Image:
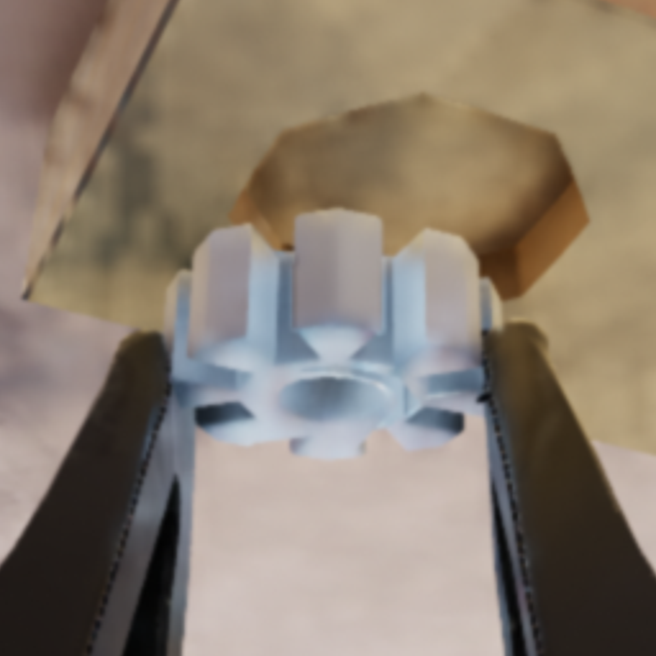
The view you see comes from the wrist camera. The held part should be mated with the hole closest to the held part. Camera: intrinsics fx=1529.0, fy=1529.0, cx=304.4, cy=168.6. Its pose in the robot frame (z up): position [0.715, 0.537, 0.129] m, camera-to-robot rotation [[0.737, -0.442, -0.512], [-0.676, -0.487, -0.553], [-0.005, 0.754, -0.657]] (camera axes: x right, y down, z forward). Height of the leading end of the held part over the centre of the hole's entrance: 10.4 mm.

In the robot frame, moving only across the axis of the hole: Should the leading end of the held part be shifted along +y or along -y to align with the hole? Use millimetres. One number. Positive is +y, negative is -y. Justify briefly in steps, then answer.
Move right ≈ 7.9 mm, along [0.77, -0.64, 0.00]
Move farther from the camera ≈ 2.3 mm, along [-0.64, -0.77, 0.00]
y: 7.9 × -0.64 + 2.3 × -0.77 = -6.8 mm
Final answer: -6.8
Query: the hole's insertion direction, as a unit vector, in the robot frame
[0.00, 0.00, -1.00]
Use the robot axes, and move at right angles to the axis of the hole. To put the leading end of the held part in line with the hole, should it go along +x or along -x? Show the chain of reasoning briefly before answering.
Move right ≈ 7.9 mm, along [0.77, -0.64, 0.00]
Move farther from the camera ≈ 2.3 mm, along [-0.64, -0.77, 0.00]
x: 7.9 × 0.77 + 2.3 × -0.64 = 4.6 mm
Final answer: +x
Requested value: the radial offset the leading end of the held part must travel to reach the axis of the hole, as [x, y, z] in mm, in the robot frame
[4.6, -6.8, 0.0]
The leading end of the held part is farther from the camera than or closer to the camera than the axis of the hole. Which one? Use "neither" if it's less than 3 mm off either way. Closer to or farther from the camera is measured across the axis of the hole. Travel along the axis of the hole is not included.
neither
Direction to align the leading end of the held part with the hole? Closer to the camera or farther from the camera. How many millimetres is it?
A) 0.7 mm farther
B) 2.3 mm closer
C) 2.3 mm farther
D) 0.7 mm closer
C
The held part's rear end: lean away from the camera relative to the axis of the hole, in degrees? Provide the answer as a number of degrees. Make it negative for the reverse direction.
10
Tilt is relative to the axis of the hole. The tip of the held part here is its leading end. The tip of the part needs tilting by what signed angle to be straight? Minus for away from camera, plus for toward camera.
-10°
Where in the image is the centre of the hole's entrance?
(409, 218)
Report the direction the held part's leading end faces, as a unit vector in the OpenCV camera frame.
[0.02, -0.85, 0.52]
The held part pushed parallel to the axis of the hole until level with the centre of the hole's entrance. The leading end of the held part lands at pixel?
(332, 207)
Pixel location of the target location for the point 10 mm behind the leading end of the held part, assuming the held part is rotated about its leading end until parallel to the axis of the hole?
(334, 372)
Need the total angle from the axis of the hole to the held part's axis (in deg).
10°
